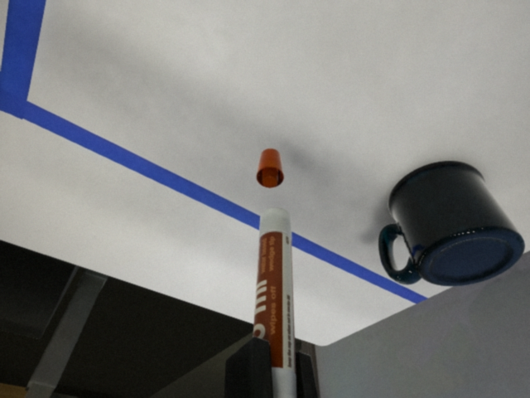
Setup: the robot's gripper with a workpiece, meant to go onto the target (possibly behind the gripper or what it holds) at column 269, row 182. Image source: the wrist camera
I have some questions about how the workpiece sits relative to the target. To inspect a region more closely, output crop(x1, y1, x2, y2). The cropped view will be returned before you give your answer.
crop(210, 160, 350, 300)
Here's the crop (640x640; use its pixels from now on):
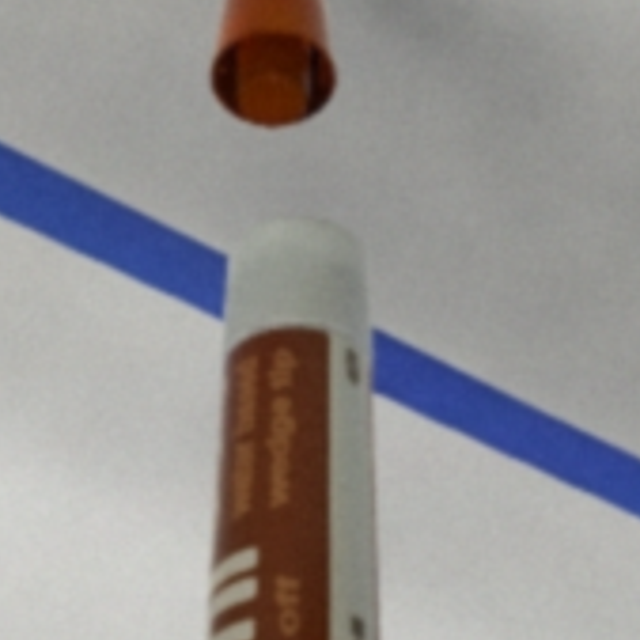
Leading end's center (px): (298, 264)
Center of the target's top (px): (272, 103)
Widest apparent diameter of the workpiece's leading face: 141 px
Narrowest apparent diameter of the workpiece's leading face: 96 px
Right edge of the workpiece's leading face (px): (369, 266)
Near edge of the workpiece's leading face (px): (299, 214)
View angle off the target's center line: 41°
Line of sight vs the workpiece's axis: 47°
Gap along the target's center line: 33.0 mm
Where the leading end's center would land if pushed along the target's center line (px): (298, 92)
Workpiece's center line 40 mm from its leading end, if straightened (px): (298, 547)
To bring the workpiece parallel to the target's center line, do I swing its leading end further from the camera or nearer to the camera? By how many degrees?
0°
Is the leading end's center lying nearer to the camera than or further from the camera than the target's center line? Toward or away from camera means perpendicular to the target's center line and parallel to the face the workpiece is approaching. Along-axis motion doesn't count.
Nearer
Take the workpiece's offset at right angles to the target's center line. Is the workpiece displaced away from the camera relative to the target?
No
